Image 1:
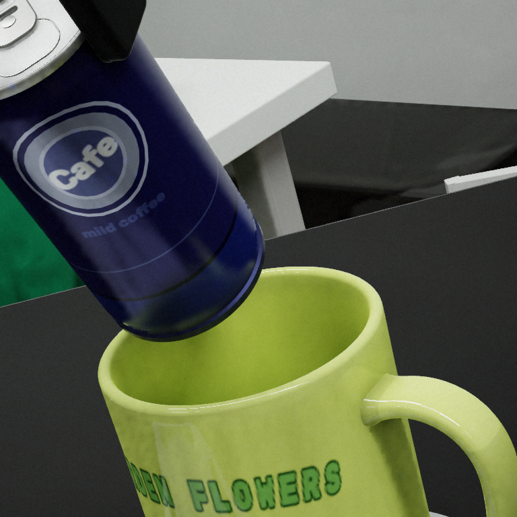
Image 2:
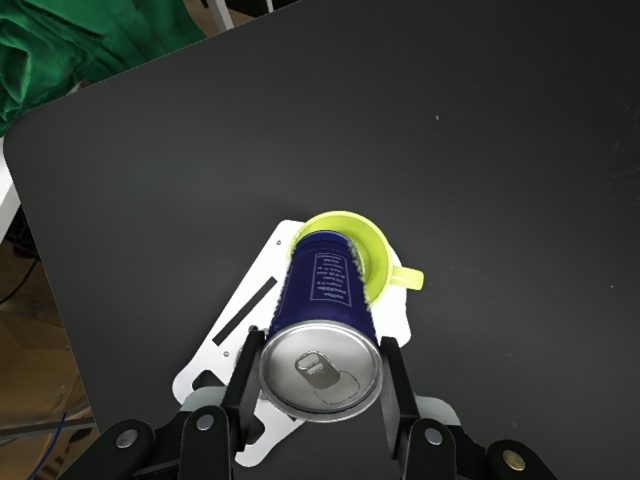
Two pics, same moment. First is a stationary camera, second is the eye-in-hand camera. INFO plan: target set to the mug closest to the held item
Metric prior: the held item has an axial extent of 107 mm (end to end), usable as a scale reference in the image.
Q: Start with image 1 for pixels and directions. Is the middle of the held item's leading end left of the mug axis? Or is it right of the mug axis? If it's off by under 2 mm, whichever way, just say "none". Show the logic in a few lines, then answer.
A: Leading end at (186, 270), mug at (238, 332)
Gap along the axis ≈ 21.0 mm
Pushed straight in, it lands at (204, 333)
Its miss has a component of 32.5 px left
Scale that way ≈ 3.42 px/mm
Offset = 32.5 / 3.42 = 9.5 mm
Answer: Left
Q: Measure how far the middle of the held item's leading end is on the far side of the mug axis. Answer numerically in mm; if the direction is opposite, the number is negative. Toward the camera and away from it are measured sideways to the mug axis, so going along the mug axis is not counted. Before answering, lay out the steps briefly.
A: Leading end at (186, 270), mug at (238, 332)
Gap along the axis ≈ 21.0 mm
Pushed straight in, it lands at (204, 333)
Its miss has a component of 8.1 px away from the camera
Scale that way ≈ 1.46 px/mm
Offset = 8.1 / 1.46 = 5.5 mm
Answer: 5.5
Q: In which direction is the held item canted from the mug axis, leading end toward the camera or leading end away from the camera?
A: Away
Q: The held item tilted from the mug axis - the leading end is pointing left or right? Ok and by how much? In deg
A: Right, 13°
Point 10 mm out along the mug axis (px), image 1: (229, 302)
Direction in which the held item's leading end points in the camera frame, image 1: [0.38, 0.58, 0.72]
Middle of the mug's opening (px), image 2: (339, 263)
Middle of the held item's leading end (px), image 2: (325, 262)
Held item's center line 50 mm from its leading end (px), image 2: (323, 299)
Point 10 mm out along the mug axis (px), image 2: (339, 263)
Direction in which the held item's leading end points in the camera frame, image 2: [0.03, -0.36, 0.93]
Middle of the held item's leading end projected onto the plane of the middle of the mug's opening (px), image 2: (325, 263)
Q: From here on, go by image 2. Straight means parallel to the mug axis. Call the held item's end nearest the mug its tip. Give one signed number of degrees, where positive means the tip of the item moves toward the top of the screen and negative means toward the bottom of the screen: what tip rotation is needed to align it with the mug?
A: -27
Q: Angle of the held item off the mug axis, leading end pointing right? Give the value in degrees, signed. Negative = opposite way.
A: 1
